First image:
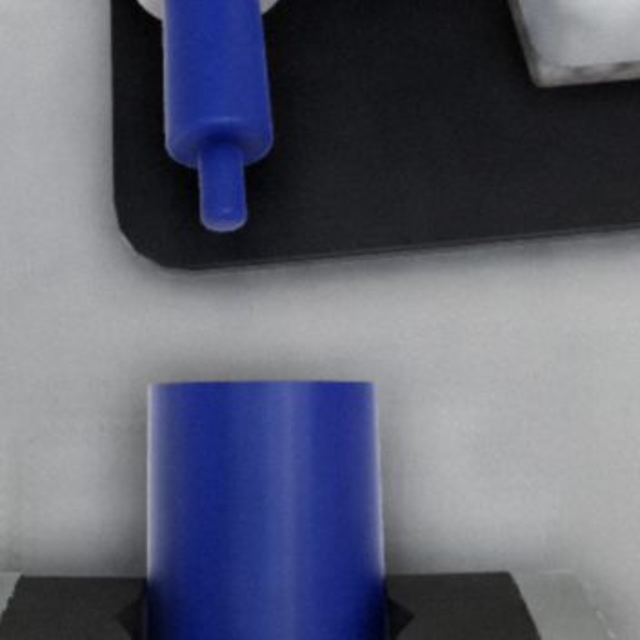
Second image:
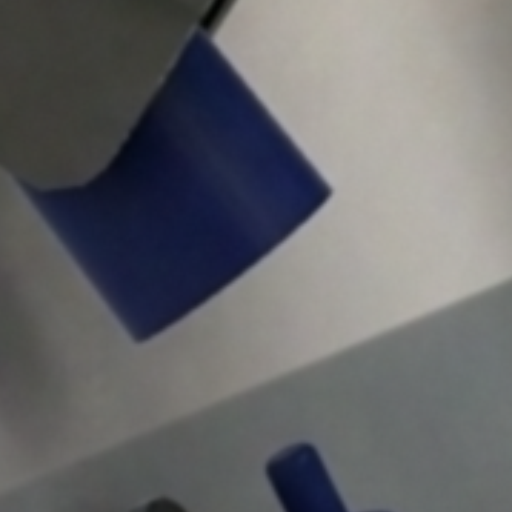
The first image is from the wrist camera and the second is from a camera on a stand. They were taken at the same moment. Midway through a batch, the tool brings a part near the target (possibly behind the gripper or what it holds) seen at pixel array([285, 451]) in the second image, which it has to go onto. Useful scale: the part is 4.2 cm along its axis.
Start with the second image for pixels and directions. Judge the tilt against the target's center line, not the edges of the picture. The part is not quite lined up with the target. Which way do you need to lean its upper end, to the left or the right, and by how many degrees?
To the right, 10°

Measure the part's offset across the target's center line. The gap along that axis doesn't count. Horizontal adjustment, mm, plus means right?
-3.1 mm

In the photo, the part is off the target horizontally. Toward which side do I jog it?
The left side

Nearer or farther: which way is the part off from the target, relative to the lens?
Nearer

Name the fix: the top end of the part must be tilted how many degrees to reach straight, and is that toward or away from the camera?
7 degrees toward the camera
